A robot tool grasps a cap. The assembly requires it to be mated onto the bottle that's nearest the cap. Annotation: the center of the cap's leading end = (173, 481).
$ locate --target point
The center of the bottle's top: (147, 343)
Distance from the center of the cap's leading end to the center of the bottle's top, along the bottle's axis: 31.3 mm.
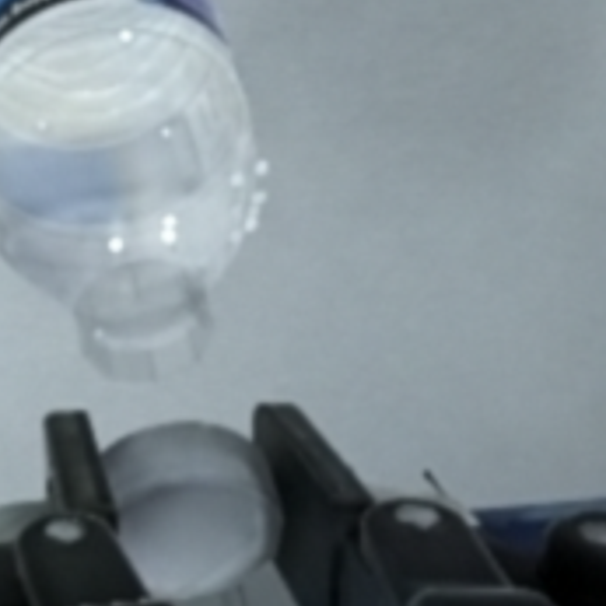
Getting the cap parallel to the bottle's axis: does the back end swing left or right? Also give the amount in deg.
1.1 deg left

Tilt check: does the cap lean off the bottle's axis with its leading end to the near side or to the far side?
Far side

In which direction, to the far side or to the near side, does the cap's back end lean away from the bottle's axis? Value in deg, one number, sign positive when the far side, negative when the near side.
-6.3
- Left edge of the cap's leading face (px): (82, 498)
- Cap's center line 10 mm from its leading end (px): (185, 533)
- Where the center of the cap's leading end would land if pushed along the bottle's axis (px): (144, 334)
